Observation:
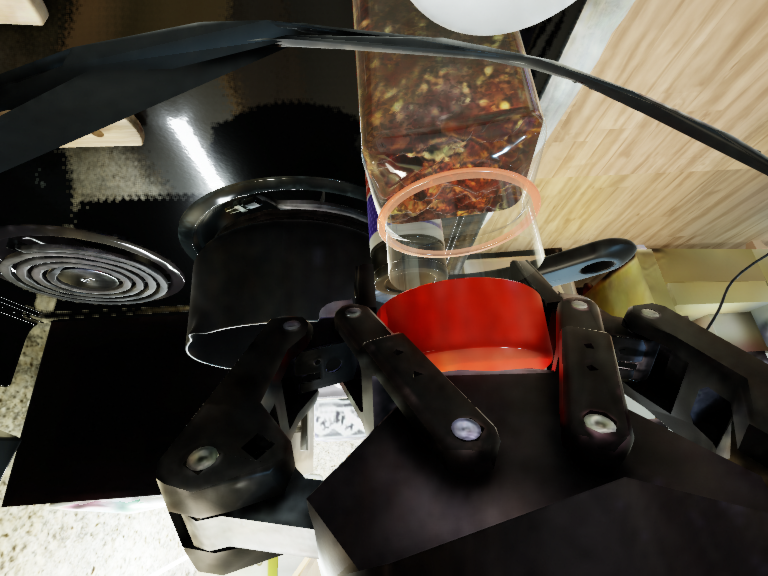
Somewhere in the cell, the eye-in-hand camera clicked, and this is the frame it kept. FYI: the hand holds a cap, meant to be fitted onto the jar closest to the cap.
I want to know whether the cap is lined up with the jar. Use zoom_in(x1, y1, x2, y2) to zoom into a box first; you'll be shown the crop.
zoom_in(300, 110, 620, 430)
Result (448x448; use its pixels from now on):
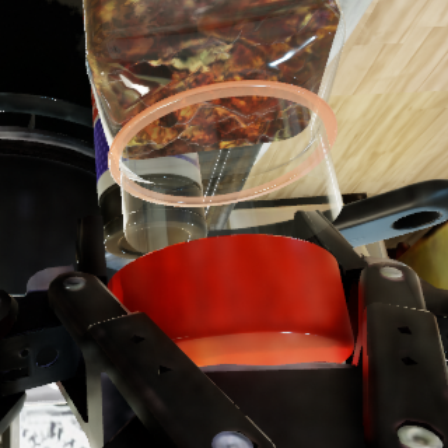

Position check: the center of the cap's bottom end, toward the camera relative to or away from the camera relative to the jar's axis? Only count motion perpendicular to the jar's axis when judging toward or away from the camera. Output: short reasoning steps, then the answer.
Leading end at (218, 286), jar at (220, 158)
Gap along the axis ≈ 29.6 mm
Pushed straight on, it lands at (204, 180)
Its miss has a component of 18.9 px away from the camera
Scale that way ≈ 1.87 px/mm
Offset = 18.9 / 1.87 = 10.1 mm
Answer: Away

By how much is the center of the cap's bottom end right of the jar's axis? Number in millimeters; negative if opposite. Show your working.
Leading end at (218, 286), jar at (220, 158)
Gap along the axis ≈ 29.6 mm
Pushed straight on, it lands at (204, 180)
Its miss has a component of 19.2 px left
Scale that way ≈ 3.96 px/mm
Offset = 19.2 / 3.96 = 4.8 mm
Answer: -4.8

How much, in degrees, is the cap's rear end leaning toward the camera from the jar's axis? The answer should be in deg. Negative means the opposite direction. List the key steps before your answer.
If it were straight, the cap would be seen about 73° from end-on
It's seen about 68° from end-on
Its rear end leans 73 - 68 = 5° toward the camera, so its leading end points away from the camera
Answer: 5

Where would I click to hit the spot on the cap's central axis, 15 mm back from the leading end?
(226, 345)

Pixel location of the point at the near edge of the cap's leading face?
(209, 236)

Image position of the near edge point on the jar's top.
(212, 90)

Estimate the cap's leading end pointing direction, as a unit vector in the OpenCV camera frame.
[-0.04, -0.89, 0.44]

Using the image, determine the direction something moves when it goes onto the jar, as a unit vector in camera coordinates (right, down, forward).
[-0.07, -0.93, 0.37]

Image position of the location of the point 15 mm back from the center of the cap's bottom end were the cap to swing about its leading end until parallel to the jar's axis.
(227, 347)

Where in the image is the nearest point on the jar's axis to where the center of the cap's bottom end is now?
(237, 271)

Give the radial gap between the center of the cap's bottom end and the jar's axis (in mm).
11.2 mm
